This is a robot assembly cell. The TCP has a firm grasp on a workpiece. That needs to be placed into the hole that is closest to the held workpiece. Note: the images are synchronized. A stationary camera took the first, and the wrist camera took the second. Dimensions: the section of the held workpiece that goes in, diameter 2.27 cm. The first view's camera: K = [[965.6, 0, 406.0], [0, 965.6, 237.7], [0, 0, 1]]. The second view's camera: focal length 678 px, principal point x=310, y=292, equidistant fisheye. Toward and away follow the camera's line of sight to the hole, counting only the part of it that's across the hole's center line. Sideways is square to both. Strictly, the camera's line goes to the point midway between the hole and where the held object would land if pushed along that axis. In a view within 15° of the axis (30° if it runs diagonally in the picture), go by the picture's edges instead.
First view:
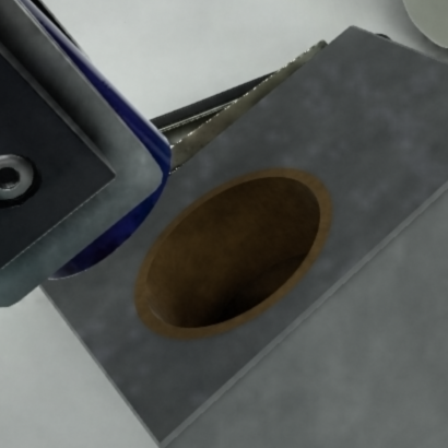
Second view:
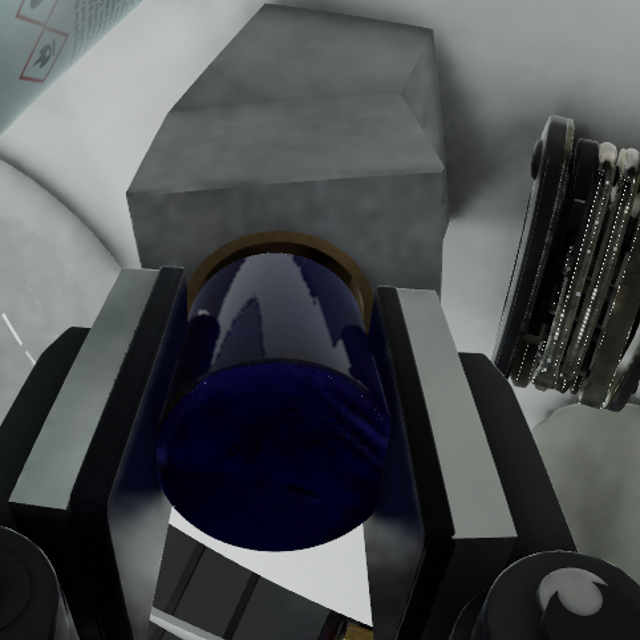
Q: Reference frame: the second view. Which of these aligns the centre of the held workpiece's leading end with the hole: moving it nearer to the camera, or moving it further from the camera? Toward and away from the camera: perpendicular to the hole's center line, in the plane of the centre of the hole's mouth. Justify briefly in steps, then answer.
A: The second view: leading end at x=275, y=334, hole at x=278, y=317
The first view: leading end at x=99, y=202, hole at x=231, y=247
Let g be the gap along the axis, d the offset away from the second view's camera, and s the offset to the right in the second view
s ≈ -0.5 mm
In the second view it looks 2.1 mm out along the axis: 0.56 g + 0.83 d = 2.1
In the first view it looks 13.7 mm out along the axis: 0.82 g + 0.01 d + 0.57 s = 13.7
Solving: g = 17.2 mm, d = -9.1 mm
So: further
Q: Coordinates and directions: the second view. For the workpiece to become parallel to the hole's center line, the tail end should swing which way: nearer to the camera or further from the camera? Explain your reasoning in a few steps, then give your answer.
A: Leading end at x=275, y=334
20 mm back along its center line: x=276, y=426
If it were straight, that would be at x=274, y=446
The difference has a component of 18.8 px nearer to the camera
At about 7.05 px/mm, that's 18.8 / 7.05 = 2.7 mm
Its tail end leans asin(2.7 / 20) = 8° that way, so its leading end points further from the camera
So: further
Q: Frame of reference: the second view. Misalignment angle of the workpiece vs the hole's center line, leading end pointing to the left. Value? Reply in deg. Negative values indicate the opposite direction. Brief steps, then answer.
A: Leading end at x=275, y=334
20 mm back along its center line: x=276, y=426
If it were straight, that would be at x=274, y=446
The difference has a component of 1.7 px to the right
At about 9.87 px/mm, that's 1.7 / 9.87 = 0.2 mm
Its tail end leans asin(0.2 / 20) = 1° that way, so its leading end points to the left
So: +1
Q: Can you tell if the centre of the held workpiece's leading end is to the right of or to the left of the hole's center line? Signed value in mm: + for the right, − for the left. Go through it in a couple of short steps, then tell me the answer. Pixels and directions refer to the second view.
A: Leading end at x=275, y=334, hole at x=278, y=317
Gap along the axis ≈ 17.2 mm
Pushed straight in, it lands at x=275, y=266
Its miss has a component of 3.4 px to the left
Scale that way ≈ 6.63 px/mm
Offset = 3.4 / 6.63 = 0.5 mm
So: -0.5
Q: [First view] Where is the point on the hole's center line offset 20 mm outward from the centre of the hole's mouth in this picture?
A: x=146, y=139
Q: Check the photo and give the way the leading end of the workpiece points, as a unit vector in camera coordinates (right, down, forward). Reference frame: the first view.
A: [0.49, 0.57, 0.66]
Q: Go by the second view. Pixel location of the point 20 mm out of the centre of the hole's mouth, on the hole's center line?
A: x=278, y=402
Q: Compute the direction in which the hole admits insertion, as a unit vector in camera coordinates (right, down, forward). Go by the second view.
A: [-0.04, -0.53, 0.85]
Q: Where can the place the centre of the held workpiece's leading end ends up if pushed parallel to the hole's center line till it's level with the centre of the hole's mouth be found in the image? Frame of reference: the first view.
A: x=177, y=292
